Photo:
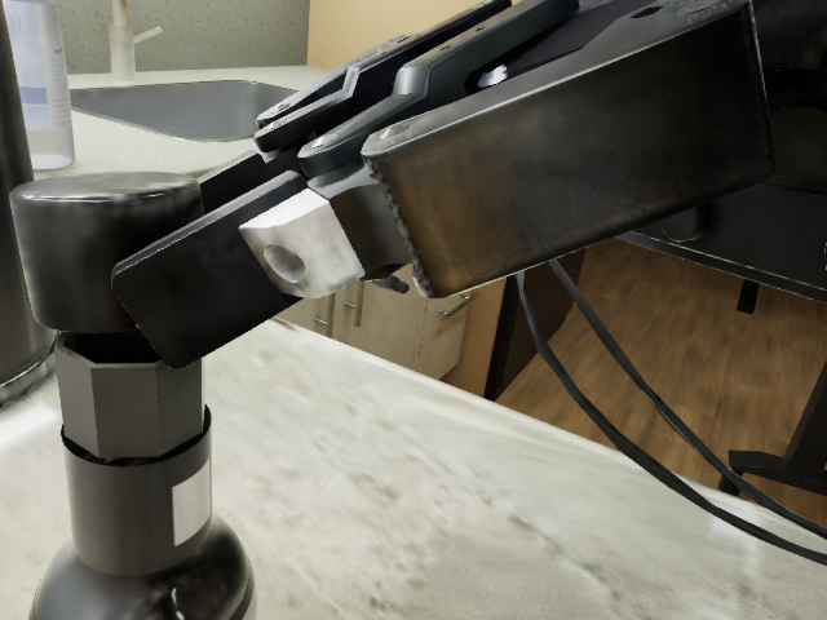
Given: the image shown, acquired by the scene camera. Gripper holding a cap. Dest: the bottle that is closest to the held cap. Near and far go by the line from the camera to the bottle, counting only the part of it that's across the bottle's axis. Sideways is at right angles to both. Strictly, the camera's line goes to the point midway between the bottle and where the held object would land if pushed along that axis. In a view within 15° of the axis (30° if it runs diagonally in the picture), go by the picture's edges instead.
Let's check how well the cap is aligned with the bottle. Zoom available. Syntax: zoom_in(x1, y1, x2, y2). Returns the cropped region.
zoom_in(0, 140, 300, 440)
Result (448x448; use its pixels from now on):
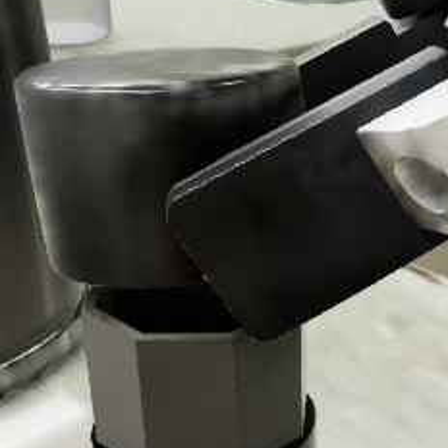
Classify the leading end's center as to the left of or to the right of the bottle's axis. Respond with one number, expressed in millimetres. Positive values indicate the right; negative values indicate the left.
-0.6
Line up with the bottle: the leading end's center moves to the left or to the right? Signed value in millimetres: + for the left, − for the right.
-0.6
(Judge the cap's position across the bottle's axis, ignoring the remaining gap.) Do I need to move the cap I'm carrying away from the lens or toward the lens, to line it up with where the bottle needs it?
I need to move it toward the lens.
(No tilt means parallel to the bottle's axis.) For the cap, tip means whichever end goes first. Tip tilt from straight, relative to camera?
7° toward the camera.
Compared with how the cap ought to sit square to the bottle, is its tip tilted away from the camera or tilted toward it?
Toward it
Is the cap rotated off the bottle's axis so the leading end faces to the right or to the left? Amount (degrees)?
right, 4°
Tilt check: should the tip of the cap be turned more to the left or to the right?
left
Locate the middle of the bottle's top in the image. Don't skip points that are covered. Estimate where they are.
(199, 288)
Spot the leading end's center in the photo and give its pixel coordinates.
(192, 244)
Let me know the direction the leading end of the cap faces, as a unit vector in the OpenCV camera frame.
[0.00, 0.94, 0.34]
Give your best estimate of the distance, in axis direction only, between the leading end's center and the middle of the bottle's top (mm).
4.9 mm
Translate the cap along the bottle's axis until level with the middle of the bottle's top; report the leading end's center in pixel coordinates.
(194, 276)
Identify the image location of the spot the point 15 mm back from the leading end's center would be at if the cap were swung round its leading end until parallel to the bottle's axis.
(185, 139)
